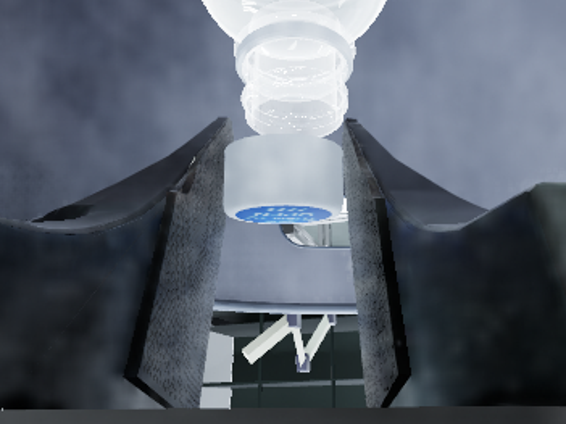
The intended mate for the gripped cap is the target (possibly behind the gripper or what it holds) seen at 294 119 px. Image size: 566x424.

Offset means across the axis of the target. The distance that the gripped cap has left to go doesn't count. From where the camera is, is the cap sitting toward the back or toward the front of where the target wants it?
back

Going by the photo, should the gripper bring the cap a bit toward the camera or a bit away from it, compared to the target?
A bit toward the camera, 9.1 mm.

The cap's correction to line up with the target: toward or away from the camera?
Toward

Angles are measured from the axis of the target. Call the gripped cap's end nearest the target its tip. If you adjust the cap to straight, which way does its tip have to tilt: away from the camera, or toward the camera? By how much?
Away from the camera, 8 degrees

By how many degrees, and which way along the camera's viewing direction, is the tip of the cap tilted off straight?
8° toward the camera

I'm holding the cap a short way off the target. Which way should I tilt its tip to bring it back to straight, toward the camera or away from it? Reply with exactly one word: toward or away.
away

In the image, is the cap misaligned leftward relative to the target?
Yes

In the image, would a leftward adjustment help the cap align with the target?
No

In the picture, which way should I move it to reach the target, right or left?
right
